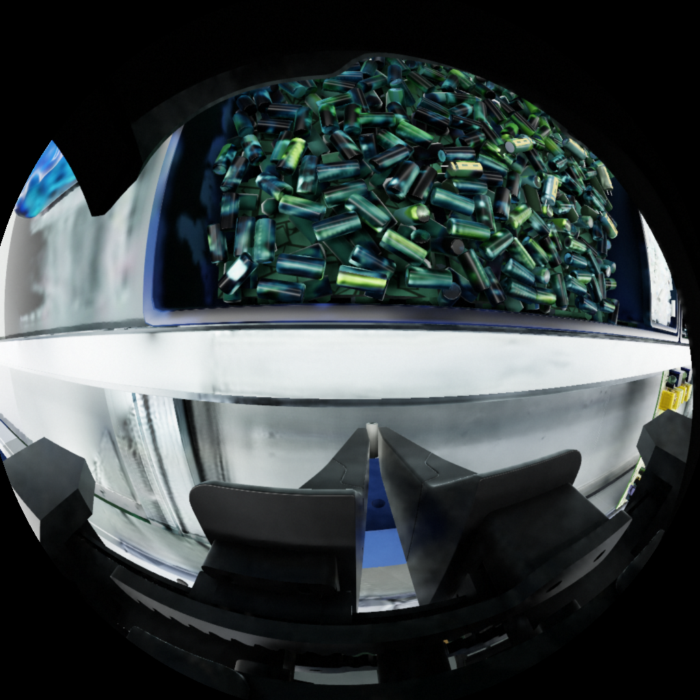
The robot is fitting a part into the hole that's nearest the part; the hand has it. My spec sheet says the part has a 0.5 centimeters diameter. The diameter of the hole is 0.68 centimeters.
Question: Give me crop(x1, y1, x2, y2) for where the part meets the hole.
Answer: crop(320, 390, 460, 530)
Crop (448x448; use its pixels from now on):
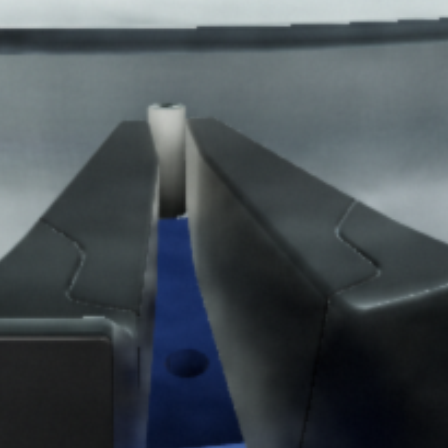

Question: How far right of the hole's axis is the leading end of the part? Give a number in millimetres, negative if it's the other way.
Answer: -2.7

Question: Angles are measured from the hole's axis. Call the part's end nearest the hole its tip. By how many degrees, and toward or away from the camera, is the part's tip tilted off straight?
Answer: 15 degrees, toward the camera.
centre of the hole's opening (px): (186, 363)
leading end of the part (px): (168, 213)
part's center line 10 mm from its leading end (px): (167, 142)
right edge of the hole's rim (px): (209, 362)
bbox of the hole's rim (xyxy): [164, 348, 209, 377]
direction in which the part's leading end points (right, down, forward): [0.03, 0.99, -0.13]
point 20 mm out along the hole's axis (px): (188, 262)
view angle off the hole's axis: 47°
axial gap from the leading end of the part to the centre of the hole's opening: 28.8 mm
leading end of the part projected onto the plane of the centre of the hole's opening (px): (168, 365)
